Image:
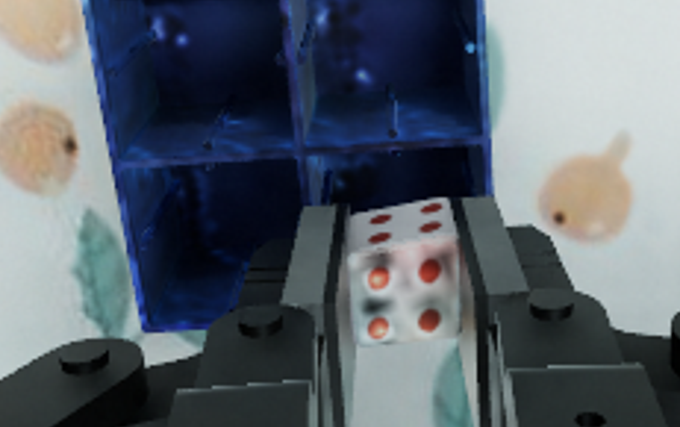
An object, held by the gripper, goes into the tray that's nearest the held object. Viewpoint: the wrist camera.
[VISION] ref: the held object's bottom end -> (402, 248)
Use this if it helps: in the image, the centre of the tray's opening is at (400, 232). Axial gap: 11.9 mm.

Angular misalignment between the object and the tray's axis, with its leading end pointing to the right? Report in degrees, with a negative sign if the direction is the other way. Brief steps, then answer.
Leading end at (402, 248)
10 mm back along its center line: (404, 275)
If it were straight, that would be at (403, 274)
The difference has a component of 0.5 px to the right
At about 6.84 px/mm, that's 0.5 / 6.84 = 0.1 mm
Its back end leans asin(0.1 / 10) = 1° that way, so its leading end points to the left
Answer: -1
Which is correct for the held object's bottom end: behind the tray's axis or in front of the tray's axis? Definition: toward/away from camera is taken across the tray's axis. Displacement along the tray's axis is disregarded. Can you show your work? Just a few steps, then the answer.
Leading end at (402, 248), tray at (400, 232)
Gap along the axis ≈ 11.9 mm
Pushed straight in, it lands at (400, 220)
Its miss has a component of 12.4 px toward the viewer
Scale that way ≈ 5.59 px/mm
Offset = 12.4 / 5.59 = 2.2 mm
Answer: In front
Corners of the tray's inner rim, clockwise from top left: (305, 156), (483, 143), (490, 304), (321, 316)
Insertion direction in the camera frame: [-0.01, -0.31, 0.95]
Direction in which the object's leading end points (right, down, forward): [-0.02, -0.32, 0.95]
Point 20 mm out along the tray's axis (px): (403, 283)
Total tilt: 1 degree
